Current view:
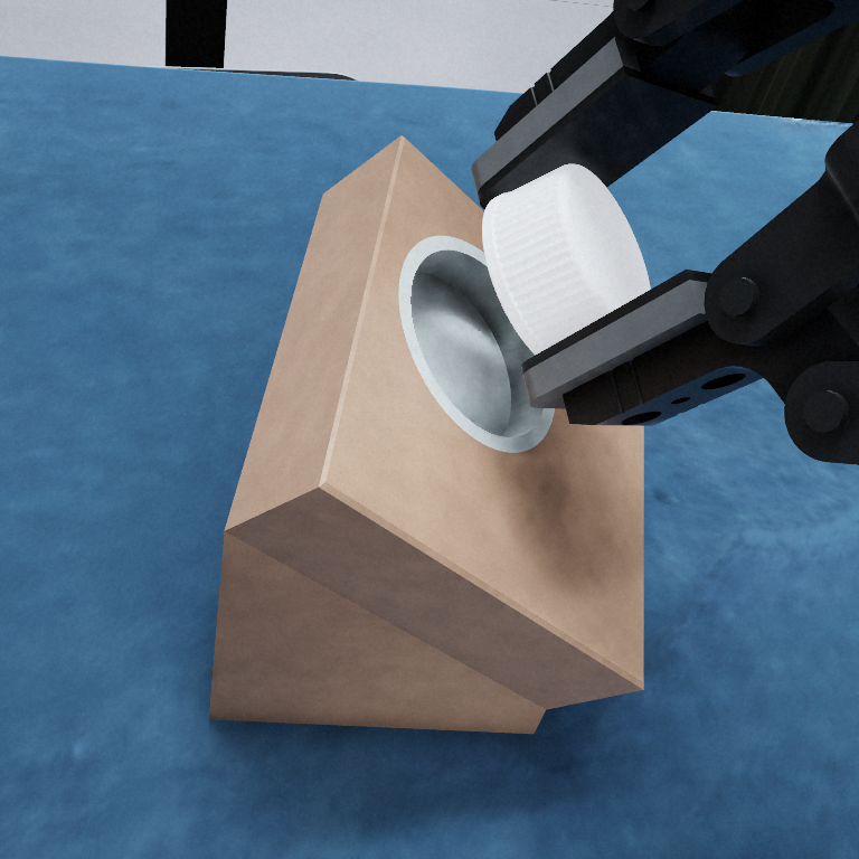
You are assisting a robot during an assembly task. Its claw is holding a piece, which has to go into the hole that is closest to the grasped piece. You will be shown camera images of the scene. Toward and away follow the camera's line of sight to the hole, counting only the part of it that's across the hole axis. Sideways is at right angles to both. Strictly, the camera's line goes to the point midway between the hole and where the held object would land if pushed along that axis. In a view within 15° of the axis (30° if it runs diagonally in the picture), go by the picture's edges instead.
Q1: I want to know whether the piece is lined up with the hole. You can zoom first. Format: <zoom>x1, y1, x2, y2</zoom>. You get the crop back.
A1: <zoom>280, 120, 720, 560</zoom>
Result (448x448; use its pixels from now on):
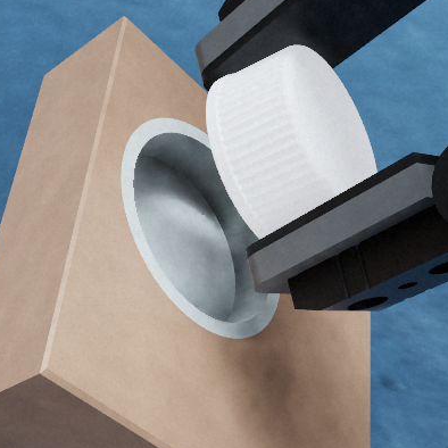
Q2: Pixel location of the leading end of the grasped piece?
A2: (258, 166)
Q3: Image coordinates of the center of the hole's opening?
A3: (206, 226)
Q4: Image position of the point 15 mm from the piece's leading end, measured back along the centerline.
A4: (337, 130)
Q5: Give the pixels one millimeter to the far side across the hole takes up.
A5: 3.0
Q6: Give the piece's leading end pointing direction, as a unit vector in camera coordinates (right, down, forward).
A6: [-0.79, 0.31, 0.52]
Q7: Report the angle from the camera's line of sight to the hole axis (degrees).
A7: 57°
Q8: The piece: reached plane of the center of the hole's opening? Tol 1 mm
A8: No
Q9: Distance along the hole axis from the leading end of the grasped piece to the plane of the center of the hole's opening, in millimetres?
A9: 15.8 mm
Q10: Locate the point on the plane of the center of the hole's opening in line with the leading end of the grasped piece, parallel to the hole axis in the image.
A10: (190, 204)
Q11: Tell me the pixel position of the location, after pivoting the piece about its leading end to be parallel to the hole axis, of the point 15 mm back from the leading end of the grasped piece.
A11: (331, 126)
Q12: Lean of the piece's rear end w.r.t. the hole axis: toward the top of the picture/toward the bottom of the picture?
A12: Down
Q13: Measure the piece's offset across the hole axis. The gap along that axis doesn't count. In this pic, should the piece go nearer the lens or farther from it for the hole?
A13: Farther
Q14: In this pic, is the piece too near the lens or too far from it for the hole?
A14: Too near
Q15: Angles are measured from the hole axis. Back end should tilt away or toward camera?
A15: toward
